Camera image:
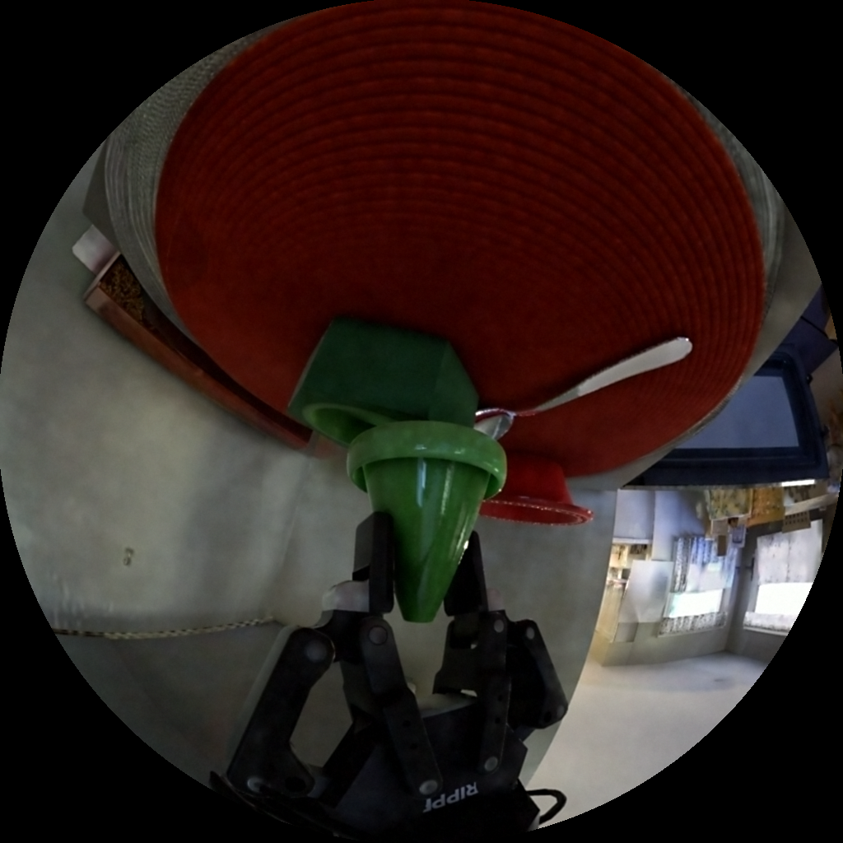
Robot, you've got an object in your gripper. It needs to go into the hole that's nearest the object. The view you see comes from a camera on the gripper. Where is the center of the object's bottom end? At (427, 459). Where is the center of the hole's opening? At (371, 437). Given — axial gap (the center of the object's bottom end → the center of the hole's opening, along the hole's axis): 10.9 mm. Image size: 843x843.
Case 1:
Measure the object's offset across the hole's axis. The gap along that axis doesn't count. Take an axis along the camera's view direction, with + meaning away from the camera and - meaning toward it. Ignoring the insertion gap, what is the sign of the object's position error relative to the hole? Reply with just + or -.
-
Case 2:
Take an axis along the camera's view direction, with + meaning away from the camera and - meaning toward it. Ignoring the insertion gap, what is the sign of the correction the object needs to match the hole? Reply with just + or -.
+
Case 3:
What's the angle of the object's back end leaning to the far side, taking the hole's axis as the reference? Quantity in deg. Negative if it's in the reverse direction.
-12
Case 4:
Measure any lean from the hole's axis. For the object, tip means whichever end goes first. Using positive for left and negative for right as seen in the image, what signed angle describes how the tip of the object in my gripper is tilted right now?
9°
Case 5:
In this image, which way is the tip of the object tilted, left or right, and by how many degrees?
Left, 9 degrees
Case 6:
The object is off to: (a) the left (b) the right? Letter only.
b
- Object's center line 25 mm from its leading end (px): (424, 514)
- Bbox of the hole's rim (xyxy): [310, 408, 433, 458]
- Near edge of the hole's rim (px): (369, 414)
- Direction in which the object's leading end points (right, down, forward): [0.05, -0.85, 0.52]
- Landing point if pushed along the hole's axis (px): (432, 437)
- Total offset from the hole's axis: 42 mm
